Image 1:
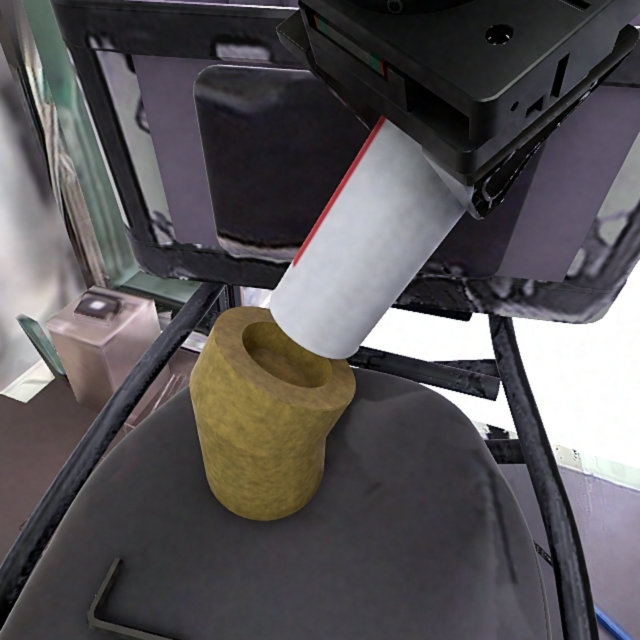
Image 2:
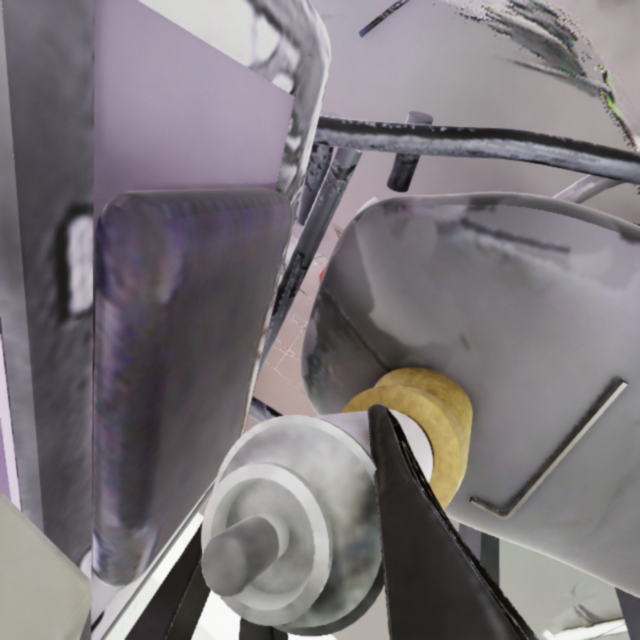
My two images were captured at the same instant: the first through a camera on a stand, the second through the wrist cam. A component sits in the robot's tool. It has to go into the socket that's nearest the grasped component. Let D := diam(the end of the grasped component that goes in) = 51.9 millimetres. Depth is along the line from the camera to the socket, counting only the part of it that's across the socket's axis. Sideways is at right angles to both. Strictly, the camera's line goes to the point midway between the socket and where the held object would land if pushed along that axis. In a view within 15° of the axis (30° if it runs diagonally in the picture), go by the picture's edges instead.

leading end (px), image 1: [314, 321]
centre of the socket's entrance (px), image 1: [288, 352]
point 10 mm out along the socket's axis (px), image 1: [296, 338]
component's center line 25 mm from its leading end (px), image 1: [340, 284]
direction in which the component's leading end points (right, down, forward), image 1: [-0.50, 0.72, 0.48]
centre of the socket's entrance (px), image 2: [390, 453]
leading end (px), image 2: [384, 456]
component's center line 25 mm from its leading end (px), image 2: [374, 463]
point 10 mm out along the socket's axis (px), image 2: [385, 455]
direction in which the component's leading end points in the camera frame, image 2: [0.36, 0.20, 0.91]
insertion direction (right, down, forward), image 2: [0.45, 0.18, 0.87]
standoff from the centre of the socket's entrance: 24.3 mm
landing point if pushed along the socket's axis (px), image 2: [396, 450]
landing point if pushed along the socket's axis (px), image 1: [293, 357]
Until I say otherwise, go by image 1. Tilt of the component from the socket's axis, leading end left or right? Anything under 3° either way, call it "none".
left
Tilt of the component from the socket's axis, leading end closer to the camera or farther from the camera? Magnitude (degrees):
4° farther
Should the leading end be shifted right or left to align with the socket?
left
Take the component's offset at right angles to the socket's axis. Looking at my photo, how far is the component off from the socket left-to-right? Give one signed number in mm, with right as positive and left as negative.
+3.7 mm
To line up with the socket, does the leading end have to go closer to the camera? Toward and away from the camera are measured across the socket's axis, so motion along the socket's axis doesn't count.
no
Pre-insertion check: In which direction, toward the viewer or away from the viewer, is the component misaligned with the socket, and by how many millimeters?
Toward the viewer, 1.8 mm
